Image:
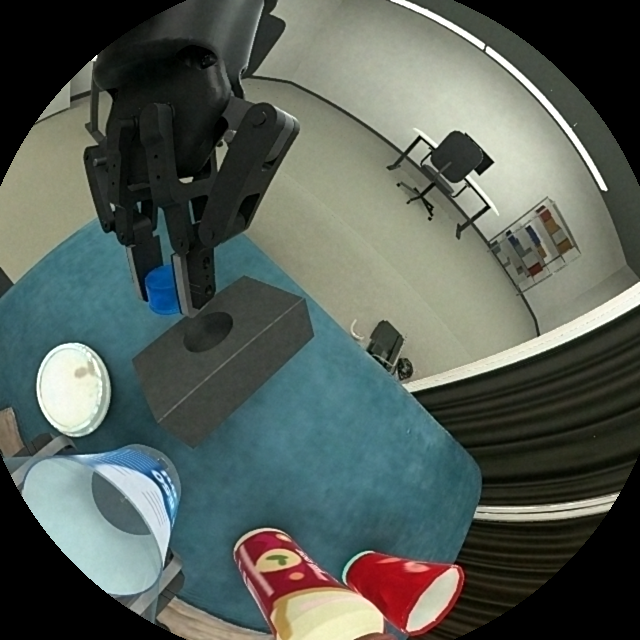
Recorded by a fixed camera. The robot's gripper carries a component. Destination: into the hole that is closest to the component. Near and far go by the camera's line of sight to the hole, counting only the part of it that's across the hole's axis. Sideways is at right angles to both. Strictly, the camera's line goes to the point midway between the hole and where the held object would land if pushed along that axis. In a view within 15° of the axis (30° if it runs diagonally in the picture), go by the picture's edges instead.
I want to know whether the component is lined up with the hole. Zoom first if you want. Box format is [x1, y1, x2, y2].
[130, 240, 260, 370]
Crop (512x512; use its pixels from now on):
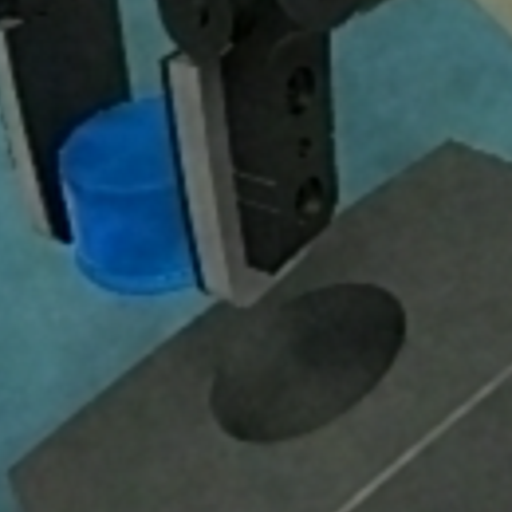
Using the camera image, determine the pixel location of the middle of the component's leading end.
(171, 235)
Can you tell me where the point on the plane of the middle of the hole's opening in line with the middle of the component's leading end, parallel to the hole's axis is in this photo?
(229, 332)
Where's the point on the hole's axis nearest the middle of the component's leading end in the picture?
(244, 251)
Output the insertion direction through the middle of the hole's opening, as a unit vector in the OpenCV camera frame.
[0.15, 0.74, 0.65]
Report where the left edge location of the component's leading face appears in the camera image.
(74, 268)
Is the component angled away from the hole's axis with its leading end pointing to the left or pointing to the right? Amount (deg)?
Left, 16.5°
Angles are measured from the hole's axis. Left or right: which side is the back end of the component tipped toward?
Right
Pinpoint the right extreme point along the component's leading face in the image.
(265, 205)
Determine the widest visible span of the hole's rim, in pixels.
221 px
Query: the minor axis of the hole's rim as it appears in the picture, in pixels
125 px
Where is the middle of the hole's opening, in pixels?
(304, 356)
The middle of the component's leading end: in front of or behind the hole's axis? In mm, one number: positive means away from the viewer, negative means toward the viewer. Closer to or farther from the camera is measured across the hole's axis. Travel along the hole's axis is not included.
19.2
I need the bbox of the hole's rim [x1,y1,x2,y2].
[209, 282, 406, 443]
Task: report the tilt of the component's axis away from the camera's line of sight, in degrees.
60.1°
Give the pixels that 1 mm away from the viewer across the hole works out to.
3.6
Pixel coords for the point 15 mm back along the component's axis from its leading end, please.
(155, 149)
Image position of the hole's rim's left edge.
(212, 419)
